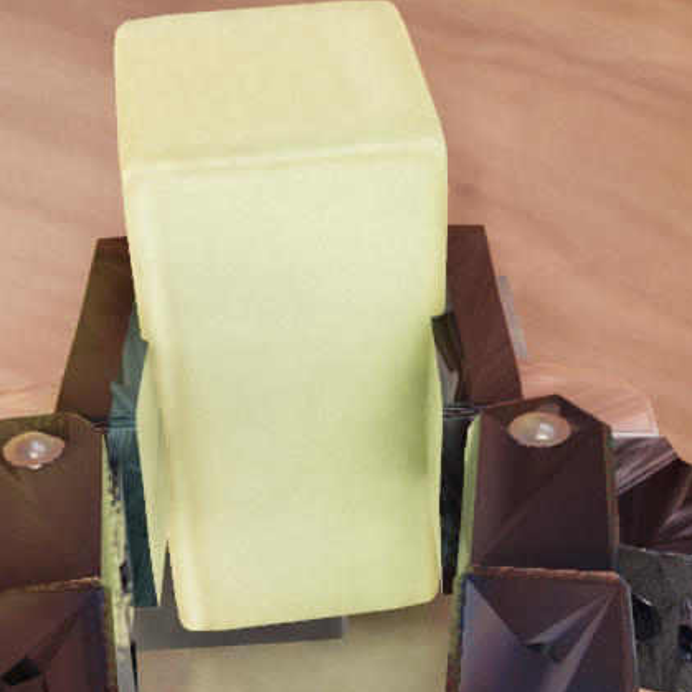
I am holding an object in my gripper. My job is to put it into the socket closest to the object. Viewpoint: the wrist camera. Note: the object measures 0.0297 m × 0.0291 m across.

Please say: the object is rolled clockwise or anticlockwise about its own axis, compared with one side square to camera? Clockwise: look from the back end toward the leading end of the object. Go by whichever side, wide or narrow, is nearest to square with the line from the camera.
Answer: anticlockwise

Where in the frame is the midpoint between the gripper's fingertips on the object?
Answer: [298, 308]

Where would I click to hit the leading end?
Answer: [297, 528]

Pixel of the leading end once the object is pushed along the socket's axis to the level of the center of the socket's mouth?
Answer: [298, 552]

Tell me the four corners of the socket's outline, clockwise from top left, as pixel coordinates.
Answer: [102, 485], [336, 472], [349, 638], [78, 655]

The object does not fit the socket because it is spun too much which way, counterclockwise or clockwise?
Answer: counterclockwise

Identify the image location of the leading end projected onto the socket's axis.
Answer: [214, 532]

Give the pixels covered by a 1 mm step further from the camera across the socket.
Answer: 5.5

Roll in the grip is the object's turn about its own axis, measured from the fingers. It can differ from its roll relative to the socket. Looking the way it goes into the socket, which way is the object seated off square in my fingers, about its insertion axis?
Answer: Counterclockwise

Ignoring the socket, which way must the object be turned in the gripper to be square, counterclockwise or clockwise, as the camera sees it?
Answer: It must be turned clockwise in the gripper.

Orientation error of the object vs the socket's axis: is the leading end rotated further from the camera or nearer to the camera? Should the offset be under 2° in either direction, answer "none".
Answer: further

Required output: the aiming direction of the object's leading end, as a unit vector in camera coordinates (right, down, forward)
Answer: [0.02, 0.79, 0.61]

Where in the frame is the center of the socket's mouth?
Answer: [217, 556]

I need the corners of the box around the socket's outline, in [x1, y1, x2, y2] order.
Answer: [78, 472, 349, 655]

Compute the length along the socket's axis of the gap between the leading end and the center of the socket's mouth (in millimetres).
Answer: 4
